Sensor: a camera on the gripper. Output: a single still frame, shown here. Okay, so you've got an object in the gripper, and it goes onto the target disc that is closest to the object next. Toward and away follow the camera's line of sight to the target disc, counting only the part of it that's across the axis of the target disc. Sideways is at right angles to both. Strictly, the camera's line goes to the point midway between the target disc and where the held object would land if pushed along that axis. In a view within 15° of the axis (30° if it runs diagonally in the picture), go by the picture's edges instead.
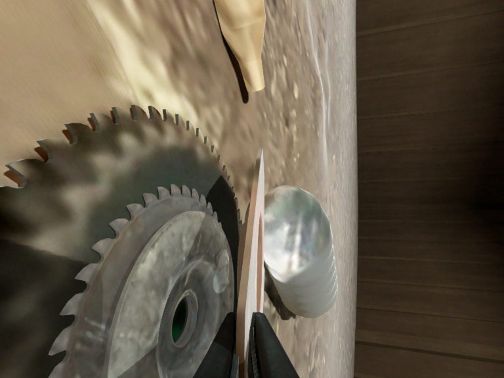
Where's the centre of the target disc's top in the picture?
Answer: [195, 315]

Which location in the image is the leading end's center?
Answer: [242, 263]

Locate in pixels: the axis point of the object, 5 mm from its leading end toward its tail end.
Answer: [252, 264]

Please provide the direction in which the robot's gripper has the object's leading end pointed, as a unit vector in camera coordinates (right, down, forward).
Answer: [-1.00, -0.01, 0.08]

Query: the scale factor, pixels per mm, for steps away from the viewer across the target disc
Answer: 1.2

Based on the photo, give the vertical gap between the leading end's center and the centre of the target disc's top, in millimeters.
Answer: 12.9

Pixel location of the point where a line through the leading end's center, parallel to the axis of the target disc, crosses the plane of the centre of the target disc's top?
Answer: [217, 262]

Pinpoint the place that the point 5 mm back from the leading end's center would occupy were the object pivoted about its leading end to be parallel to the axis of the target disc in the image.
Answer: [252, 264]

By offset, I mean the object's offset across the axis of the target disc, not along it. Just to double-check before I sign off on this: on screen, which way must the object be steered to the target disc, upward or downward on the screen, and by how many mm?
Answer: Downward, 23.5 mm

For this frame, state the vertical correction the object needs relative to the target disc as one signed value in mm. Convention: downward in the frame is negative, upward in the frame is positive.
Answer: -23.5 mm

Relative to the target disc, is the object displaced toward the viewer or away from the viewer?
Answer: Away from the viewer

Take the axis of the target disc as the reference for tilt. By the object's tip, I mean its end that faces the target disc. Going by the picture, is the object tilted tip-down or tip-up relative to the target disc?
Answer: tip-down

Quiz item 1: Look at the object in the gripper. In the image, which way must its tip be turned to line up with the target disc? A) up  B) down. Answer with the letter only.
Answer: A

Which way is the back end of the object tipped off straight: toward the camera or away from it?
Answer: The back end is tipped away from the camera.
